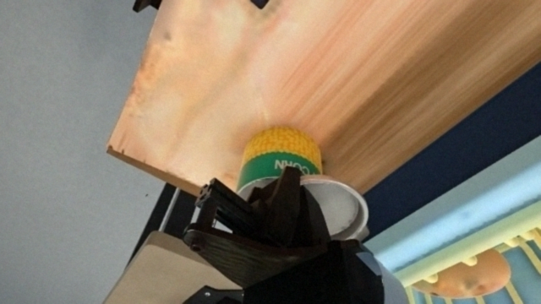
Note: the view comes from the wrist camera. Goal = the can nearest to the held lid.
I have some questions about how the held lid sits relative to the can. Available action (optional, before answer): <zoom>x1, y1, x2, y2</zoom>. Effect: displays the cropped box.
<zoom>190, 14, 480, 304</zoom>
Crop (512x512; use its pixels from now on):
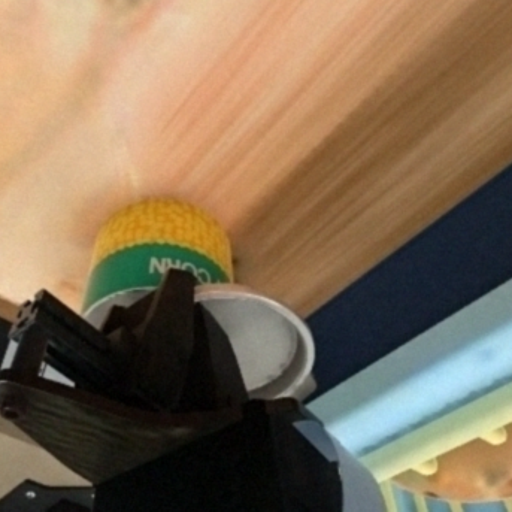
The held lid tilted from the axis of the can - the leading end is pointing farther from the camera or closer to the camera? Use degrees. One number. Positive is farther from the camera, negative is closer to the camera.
4
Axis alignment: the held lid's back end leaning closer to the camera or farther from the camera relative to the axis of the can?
closer
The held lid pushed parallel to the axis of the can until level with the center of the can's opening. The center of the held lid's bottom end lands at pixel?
(219, 334)
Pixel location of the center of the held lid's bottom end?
(219, 341)
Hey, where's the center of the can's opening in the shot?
(155, 346)
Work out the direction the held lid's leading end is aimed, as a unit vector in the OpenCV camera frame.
[0.06, -0.59, 0.81]
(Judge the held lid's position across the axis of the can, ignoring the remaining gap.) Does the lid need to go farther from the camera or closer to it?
Farther from the camera, by 7.6 mm.
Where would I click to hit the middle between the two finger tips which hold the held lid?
(170, 303)
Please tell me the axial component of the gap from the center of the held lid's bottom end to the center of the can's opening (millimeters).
3.4 mm
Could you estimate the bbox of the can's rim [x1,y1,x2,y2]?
[79, 290, 234, 392]
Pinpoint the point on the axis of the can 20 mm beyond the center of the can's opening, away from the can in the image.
(152, 391)
